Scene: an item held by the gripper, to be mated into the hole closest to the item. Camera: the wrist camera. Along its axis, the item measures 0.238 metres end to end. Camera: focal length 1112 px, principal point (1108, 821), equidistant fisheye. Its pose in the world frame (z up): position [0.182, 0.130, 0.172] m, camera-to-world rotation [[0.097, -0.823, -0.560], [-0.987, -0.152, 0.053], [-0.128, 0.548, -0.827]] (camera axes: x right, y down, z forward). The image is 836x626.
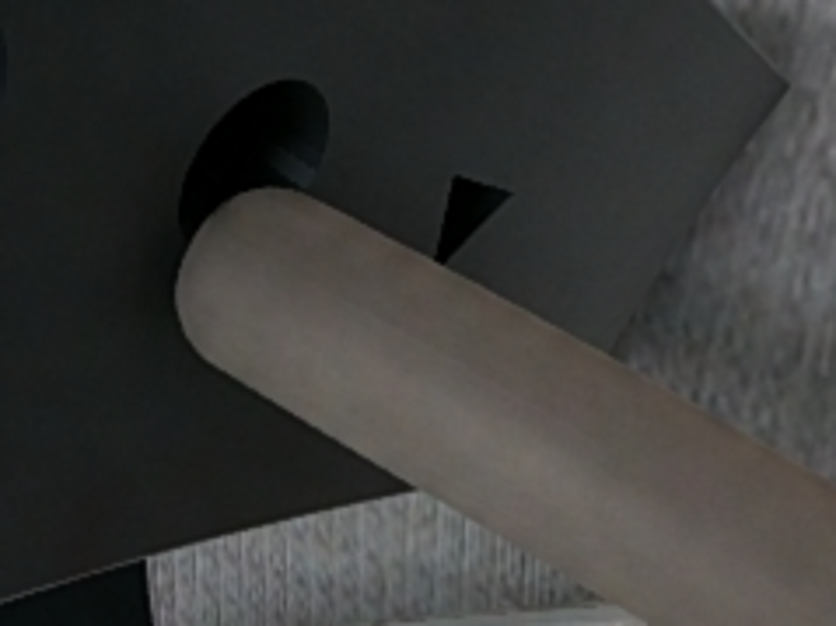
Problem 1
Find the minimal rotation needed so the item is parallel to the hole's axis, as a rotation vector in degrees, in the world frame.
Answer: [-2, 1, -5]

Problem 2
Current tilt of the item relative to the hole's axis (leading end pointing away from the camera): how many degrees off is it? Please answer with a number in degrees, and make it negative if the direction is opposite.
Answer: 1

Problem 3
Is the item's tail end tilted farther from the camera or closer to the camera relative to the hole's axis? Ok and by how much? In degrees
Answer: Closer, 1 degree

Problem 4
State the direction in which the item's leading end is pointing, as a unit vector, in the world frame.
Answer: [0.43, 0.90, 0.03]

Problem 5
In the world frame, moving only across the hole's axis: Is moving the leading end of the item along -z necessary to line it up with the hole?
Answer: Yes

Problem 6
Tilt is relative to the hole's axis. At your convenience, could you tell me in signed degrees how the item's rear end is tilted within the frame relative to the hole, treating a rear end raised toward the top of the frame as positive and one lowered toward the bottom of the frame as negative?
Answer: +6°

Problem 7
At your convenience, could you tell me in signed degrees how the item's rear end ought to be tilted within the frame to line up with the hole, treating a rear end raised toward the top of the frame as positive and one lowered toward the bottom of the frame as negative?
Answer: -6°

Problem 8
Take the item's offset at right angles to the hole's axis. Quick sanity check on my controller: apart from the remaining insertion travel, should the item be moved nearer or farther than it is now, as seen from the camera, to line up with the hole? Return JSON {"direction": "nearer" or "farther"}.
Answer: {"direction": "nearer"}

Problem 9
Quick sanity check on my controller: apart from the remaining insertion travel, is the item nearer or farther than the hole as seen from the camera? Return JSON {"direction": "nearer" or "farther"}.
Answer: {"direction": "farther"}

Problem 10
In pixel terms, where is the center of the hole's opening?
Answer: (255, 170)

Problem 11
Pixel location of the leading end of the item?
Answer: (221, 257)

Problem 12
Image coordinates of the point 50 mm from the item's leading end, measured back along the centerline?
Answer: (707, 517)

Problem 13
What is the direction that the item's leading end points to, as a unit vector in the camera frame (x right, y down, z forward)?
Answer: [-0.85, -0.47, -0.22]

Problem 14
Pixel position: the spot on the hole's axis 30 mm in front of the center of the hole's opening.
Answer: (500, 336)

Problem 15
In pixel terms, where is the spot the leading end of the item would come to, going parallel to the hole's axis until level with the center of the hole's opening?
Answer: (211, 250)

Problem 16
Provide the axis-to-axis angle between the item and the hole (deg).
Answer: 6 degrees
